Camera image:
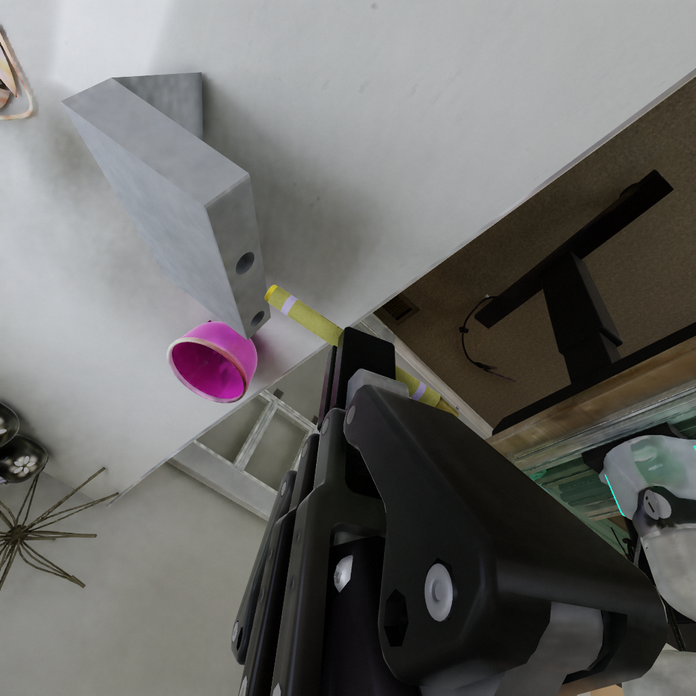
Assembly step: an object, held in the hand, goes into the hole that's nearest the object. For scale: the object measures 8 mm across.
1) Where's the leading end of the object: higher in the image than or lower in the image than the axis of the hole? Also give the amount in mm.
3 mm lower
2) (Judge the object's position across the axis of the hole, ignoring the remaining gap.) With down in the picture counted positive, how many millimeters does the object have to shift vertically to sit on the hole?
-3 mm
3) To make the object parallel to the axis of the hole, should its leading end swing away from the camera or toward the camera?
away
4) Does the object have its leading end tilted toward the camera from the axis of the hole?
yes
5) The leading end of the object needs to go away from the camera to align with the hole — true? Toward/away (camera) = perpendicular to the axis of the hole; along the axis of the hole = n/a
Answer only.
no
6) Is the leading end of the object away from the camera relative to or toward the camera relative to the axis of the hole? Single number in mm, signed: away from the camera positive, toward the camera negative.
2
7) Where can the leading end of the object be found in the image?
(269, 291)
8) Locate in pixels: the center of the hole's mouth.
(245, 263)
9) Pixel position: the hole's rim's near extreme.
(239, 259)
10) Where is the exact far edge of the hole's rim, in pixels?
(250, 267)
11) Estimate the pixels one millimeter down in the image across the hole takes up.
2.5
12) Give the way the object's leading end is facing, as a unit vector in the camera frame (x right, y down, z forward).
[-0.83, -0.56, -0.05]
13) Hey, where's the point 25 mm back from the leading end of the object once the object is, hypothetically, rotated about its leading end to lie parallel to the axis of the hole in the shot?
(318, 328)
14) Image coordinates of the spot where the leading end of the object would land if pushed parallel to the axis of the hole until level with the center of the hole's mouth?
(242, 272)
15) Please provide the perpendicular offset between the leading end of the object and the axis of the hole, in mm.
4
